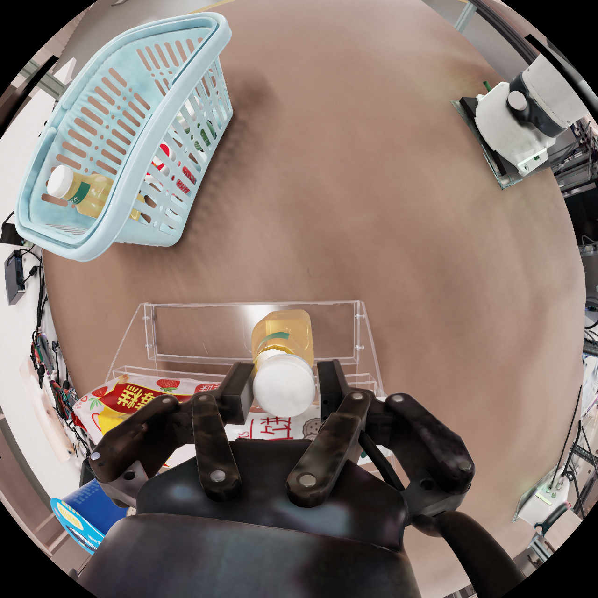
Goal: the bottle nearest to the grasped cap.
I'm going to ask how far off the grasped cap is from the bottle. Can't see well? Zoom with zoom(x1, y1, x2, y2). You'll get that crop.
zoom(230, 300, 360, 430)
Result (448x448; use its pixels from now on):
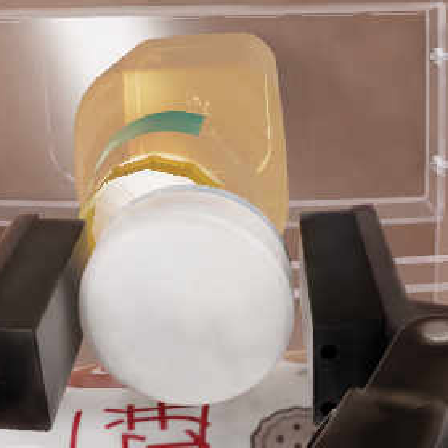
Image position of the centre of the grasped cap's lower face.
(191, 280)
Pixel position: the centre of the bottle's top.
(153, 248)
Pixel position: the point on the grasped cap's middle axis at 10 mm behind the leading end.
(187, 300)
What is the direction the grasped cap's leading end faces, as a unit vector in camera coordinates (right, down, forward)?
[0.02, -0.05, 1.00]
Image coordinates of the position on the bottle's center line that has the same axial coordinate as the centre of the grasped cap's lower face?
(148, 262)
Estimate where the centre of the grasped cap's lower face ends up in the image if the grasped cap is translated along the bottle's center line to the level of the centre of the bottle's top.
(194, 265)
